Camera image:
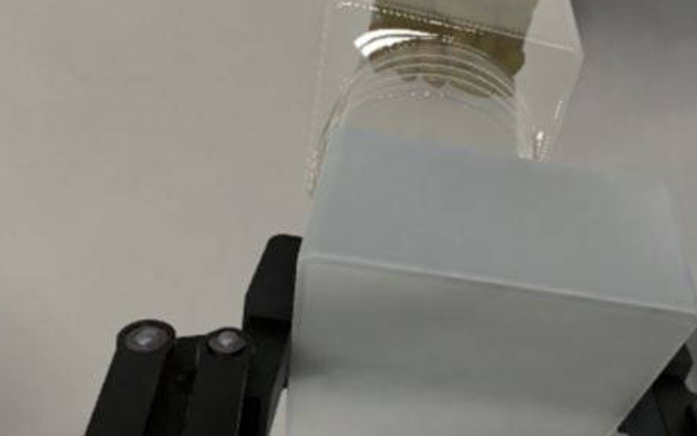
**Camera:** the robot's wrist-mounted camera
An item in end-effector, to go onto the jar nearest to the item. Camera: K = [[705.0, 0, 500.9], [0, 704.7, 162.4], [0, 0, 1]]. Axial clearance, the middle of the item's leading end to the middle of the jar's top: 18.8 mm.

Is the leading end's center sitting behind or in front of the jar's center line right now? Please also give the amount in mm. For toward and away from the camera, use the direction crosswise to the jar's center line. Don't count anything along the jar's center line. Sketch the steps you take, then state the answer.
Leading end at (473, 262), jar at (425, 188)
Gap along the axis ≈ 18.8 mm
Pushed straight on, it lands at (476, 203)
Its miss has a component of 9.6 px away from the viewer
Scale that way ≈ 3.89 px/mm
Offset = 9.6 / 3.89 = 2.5 mm
=> Behind, 2.5 mm
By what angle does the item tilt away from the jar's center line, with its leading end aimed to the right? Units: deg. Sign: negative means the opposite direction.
-1
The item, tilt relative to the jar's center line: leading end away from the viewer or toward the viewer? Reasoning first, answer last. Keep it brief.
Leading end at (473, 262)
20 mm back along its center line: (469, 357)
If it were straight, that would be at (468, 343)
The difference has a component of 15.4 px away from the viewer
At about 4.2 px/mm, that's 15.4 / 4.2 = 3.7 mm
Its tail end leans asin(3.7 / 20) = 11° that way, so its leading end points toward the viewer
=> Toward
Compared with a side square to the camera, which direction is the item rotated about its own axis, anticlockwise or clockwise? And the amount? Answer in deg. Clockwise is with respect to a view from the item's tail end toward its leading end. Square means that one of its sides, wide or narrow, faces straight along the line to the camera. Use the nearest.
Clockwise, 11 deg
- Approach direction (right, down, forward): [0.00, -0.54, 0.84]
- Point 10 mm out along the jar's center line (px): (421, 218)
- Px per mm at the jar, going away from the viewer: 3.9
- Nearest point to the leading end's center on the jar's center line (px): (416, 247)
